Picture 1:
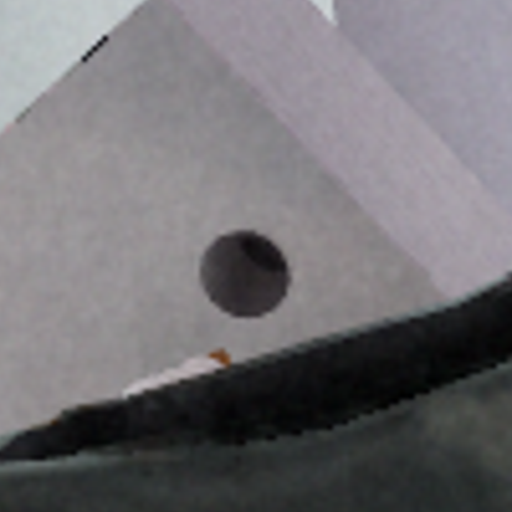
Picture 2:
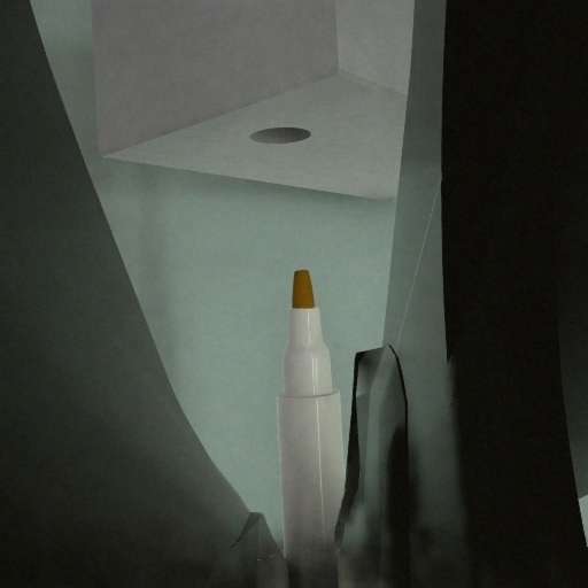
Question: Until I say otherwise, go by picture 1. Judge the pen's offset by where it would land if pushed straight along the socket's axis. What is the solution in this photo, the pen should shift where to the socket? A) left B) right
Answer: A
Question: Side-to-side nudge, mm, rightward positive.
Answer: -2.7 mm
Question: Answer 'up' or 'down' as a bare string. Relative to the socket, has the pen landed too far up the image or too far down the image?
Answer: down
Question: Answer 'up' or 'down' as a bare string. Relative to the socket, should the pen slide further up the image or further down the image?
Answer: up
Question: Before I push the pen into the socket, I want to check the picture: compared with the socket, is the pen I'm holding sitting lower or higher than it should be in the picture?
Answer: lower
